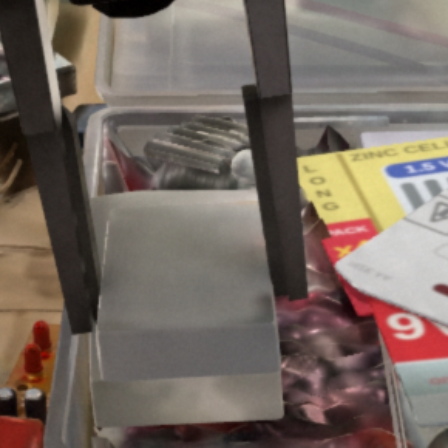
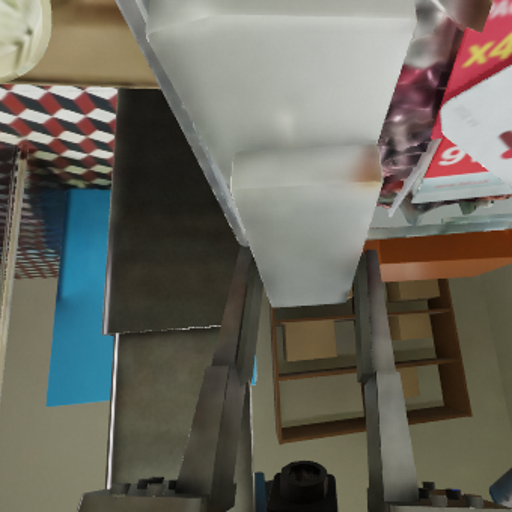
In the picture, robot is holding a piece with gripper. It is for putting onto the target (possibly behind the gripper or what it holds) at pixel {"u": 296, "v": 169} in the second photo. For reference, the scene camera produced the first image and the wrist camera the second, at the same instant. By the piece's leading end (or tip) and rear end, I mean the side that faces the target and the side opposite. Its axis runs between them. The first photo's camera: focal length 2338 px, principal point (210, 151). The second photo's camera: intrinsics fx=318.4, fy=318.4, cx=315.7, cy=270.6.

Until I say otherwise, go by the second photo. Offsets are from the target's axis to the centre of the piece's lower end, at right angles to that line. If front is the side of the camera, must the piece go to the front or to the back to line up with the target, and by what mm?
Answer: To the front, 30.1 mm.
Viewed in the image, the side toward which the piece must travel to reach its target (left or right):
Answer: Left
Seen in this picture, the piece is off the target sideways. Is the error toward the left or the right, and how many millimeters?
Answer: Toward the right, 1.9 mm
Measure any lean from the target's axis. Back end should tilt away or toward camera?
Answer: away
